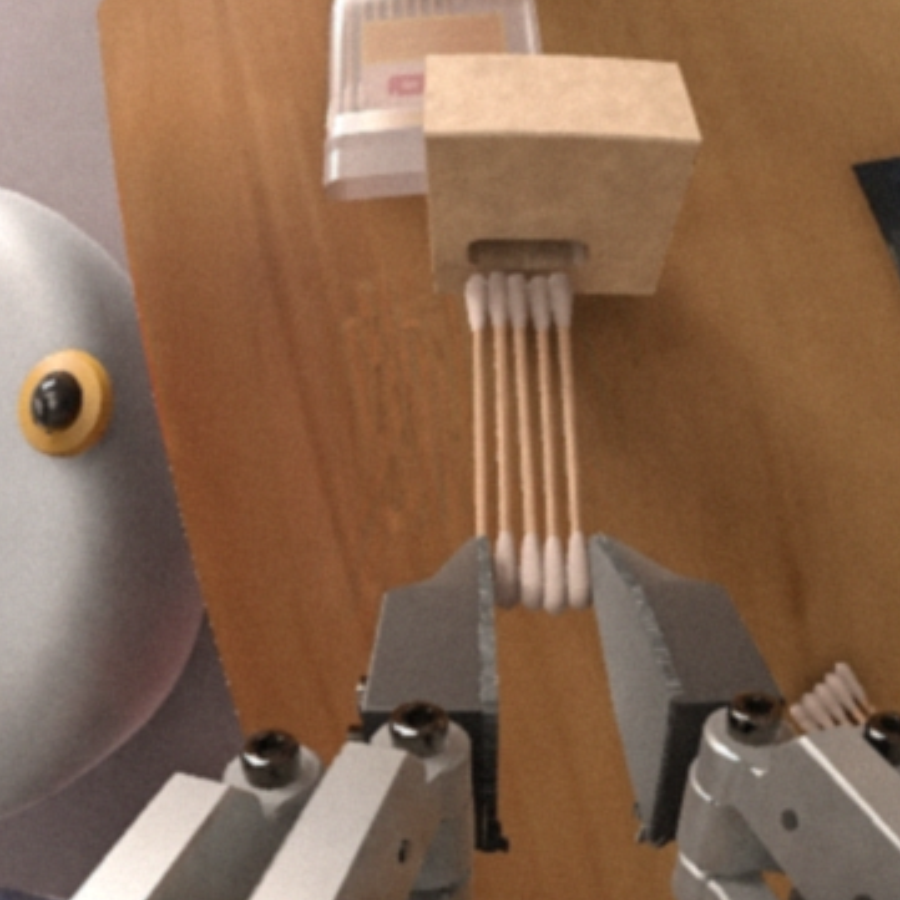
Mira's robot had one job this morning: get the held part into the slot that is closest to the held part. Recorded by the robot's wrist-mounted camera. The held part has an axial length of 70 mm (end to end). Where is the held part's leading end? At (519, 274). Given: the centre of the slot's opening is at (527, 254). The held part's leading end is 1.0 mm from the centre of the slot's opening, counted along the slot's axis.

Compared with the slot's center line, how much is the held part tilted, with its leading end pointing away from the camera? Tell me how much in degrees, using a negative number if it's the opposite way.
-1

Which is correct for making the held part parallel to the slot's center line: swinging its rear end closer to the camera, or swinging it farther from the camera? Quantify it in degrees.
1° closer

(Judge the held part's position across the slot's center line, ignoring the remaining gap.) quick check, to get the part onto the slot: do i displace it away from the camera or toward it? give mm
toward the camera, 5 mm

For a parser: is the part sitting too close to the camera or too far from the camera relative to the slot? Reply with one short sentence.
It is too far from the camera.

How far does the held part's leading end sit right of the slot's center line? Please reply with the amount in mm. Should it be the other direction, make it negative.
-2

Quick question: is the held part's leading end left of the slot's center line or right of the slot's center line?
left

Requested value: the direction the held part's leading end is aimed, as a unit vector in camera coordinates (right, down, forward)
[-0.01, -0.96, 0.30]

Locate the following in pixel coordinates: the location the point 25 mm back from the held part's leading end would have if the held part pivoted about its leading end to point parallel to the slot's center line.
(525, 378)

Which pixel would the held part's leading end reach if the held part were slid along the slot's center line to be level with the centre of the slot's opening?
(518, 270)
